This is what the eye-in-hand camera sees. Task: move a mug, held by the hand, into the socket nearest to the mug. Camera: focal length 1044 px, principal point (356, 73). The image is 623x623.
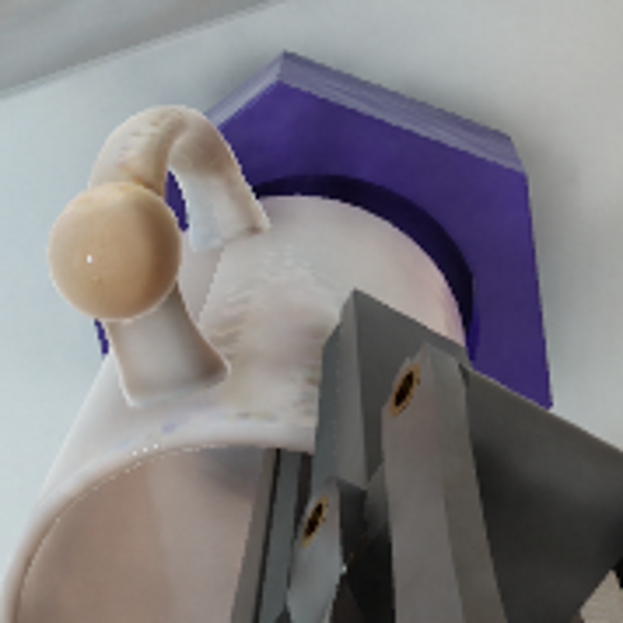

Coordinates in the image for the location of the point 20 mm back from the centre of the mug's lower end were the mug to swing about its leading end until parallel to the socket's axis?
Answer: (292, 389)
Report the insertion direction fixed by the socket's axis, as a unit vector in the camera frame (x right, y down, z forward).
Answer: [0.00, -0.26, 0.96]
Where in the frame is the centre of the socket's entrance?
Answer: (319, 325)
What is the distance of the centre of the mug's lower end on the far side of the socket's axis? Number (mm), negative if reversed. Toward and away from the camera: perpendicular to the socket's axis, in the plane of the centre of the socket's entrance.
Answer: -3.8
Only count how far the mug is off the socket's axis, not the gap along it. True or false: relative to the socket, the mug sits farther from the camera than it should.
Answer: False
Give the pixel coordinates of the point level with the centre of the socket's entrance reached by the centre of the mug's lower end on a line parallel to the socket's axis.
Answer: (301, 310)
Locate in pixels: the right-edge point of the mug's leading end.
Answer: (459, 360)
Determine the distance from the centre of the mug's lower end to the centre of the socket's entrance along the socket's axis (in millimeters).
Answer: 17.7 mm
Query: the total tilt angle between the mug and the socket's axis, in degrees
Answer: 1°
